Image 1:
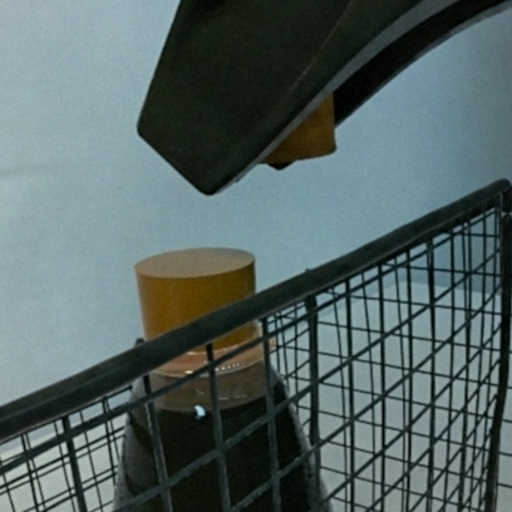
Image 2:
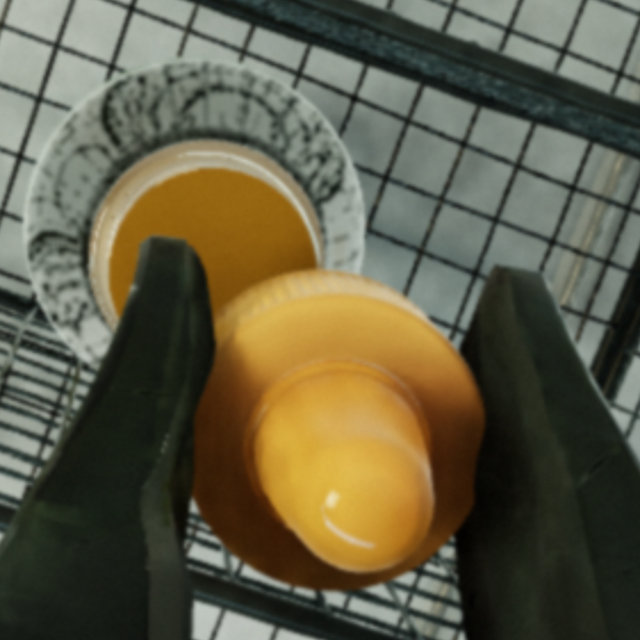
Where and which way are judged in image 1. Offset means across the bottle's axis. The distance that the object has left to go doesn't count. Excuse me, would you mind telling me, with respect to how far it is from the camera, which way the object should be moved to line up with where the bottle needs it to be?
Nearer the camera
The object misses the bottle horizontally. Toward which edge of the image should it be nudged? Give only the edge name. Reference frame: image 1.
left
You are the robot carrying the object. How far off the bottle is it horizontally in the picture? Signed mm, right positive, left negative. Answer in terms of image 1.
+15.9 mm
